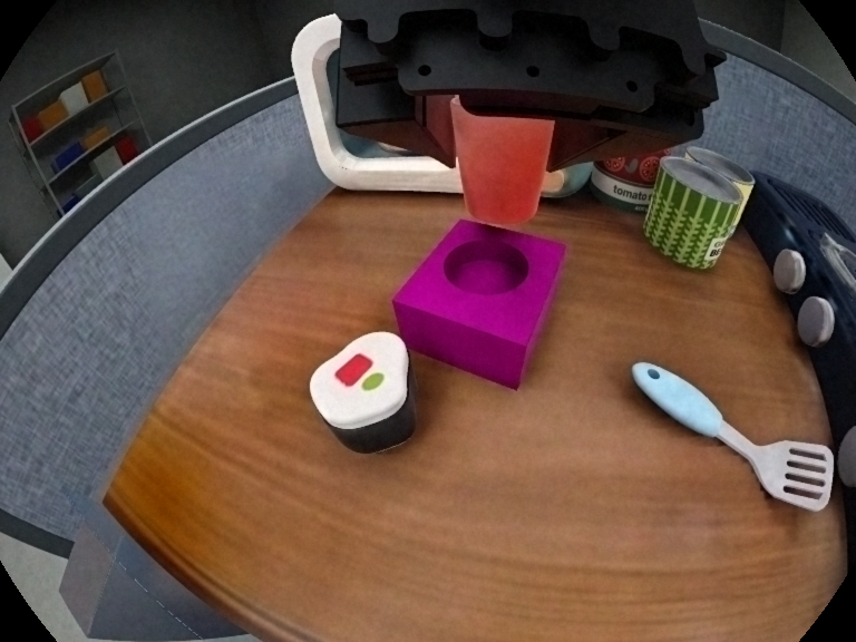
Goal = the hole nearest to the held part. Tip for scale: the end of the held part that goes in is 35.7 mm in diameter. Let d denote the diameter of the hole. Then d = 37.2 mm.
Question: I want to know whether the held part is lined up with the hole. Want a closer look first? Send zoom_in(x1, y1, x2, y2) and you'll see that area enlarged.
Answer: zoom_in(320, 80, 620, 380)
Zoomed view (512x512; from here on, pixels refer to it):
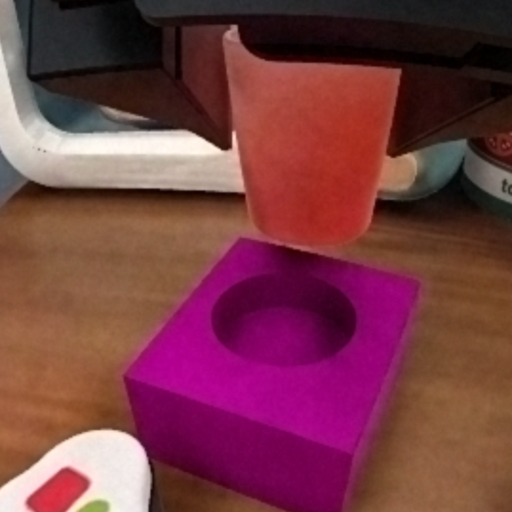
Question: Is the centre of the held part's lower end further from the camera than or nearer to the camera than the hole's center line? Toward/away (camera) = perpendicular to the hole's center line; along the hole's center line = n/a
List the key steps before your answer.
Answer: Leading end at [309, 221], hole at [283, 315]
Gap along the axis ≈ 12.3 mm
Pushed straight in, it lands at [308, 257]
Its miss has a component of 57.9 px further from the camera
Scale that way ≈ 2.19 px/mm
Offset = 57.9 / 2.19 = 26.4 mm
So: Further
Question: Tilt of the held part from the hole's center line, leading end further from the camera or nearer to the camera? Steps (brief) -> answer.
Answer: If it were straight, the held part would be seen about 60° from end-on
It's seen about 62° from end-on
Its upper end leans 62 - 60 = 2° further from the camera, so its leading end points nearer to the camera
So: Nearer
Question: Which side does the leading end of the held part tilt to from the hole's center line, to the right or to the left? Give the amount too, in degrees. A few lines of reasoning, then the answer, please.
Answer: Leading end at [309, 221]
30 mm back along its center line: [312, 118]
If it were straight, that would be at [311, 119]
The difference has a component of 1.1 px to the right
At about 4.03 px/mm, that's 1.1 / 4.03 = 0.3 mm
Its upper end leans asin(0.3 / 30) = 1° that way, so its leading end points to the left
So: 1° left
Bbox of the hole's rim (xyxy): [211, 272, 356, 366]
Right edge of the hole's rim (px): [357, 318]
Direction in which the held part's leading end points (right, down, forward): [0.09, 0.69, 0.72]
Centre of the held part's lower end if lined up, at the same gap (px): [284, 275]
